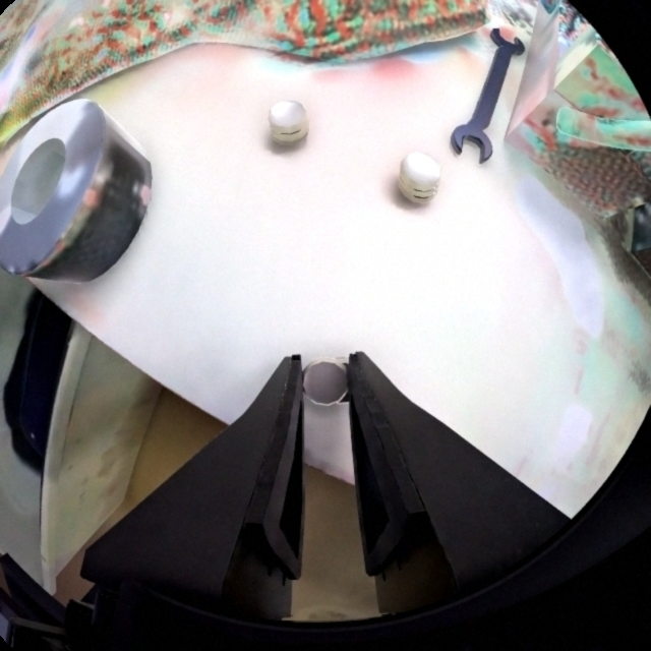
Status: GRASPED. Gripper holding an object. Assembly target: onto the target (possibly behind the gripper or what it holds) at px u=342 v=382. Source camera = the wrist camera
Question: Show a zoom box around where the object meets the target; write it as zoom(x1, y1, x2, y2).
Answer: zoom(250, 300, 410, 460)
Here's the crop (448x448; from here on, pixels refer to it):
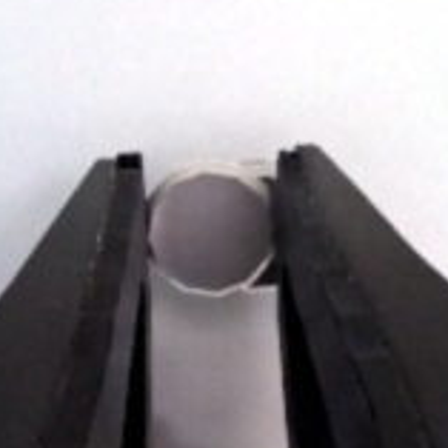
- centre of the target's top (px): [259, 232]
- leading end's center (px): [210, 223]
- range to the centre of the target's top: 10.8 cm
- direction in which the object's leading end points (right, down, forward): [-0.02, -0.07, 1.00]
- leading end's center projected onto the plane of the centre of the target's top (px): [210, 219]

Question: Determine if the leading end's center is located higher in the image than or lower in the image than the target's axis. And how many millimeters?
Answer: higher, 1.7 mm

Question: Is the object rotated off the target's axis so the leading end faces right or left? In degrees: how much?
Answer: left, 1°
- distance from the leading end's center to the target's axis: 6.4 mm
